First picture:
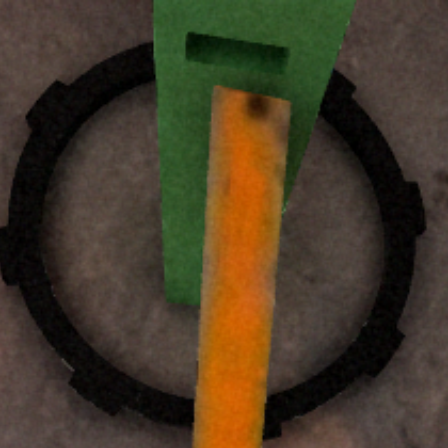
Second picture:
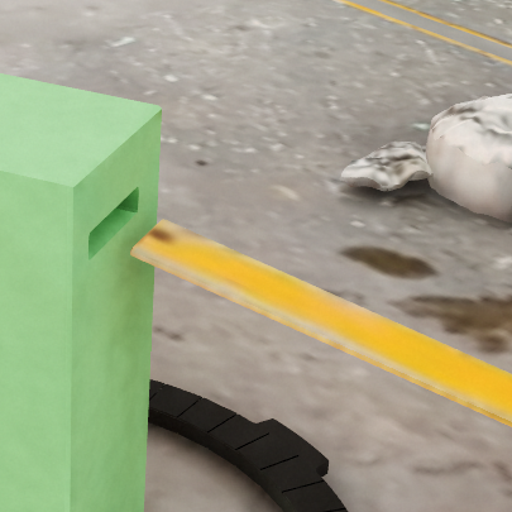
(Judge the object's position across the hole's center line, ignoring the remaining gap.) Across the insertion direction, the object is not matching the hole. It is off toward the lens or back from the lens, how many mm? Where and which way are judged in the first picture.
Back from the lens, 2.5 mm.

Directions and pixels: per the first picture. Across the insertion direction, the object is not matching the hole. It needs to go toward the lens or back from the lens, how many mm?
Toward the lens, 2.5 mm.

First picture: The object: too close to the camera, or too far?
Too far

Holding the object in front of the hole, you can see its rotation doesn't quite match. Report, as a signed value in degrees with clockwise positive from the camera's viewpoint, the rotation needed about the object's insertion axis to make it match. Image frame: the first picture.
-7.3 degrees

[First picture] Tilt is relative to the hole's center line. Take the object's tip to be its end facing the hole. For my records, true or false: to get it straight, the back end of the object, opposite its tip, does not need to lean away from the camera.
True

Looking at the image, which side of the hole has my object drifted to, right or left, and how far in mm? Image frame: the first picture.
Right, 2.5 mm

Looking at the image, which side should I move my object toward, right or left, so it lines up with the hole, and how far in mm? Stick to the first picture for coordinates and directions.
Left, 2.5 mm
